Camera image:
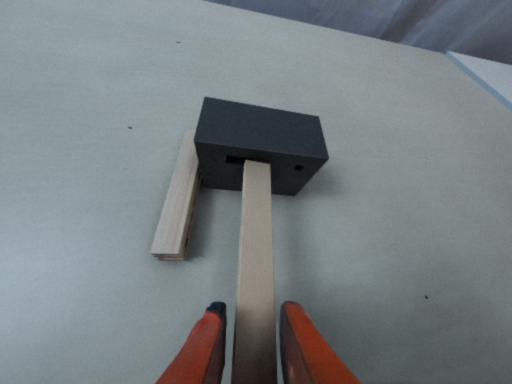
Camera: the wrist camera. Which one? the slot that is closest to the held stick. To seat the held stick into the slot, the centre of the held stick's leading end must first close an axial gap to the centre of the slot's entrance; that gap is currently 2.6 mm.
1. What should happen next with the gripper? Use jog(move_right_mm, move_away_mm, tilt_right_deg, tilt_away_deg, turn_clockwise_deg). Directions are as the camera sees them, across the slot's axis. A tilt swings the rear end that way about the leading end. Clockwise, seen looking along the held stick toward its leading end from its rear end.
jog(-12.0, 0.5, 0, 0, -4)

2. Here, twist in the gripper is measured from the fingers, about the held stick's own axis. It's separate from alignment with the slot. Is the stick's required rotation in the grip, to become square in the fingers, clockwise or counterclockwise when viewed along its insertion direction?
Counterclockwise

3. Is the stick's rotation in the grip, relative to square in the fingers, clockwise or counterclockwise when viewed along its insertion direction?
Clockwise
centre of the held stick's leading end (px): (257, 164)
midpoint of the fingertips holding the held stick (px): (255, 317)
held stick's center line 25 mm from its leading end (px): (256, 197)
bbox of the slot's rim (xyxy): [225, 155, 254, 166]
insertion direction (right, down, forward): [0.01, -0.89, 0.46]
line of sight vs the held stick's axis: 52.7°
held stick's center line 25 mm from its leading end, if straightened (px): (256, 197)
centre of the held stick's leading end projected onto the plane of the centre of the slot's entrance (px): (257, 161)
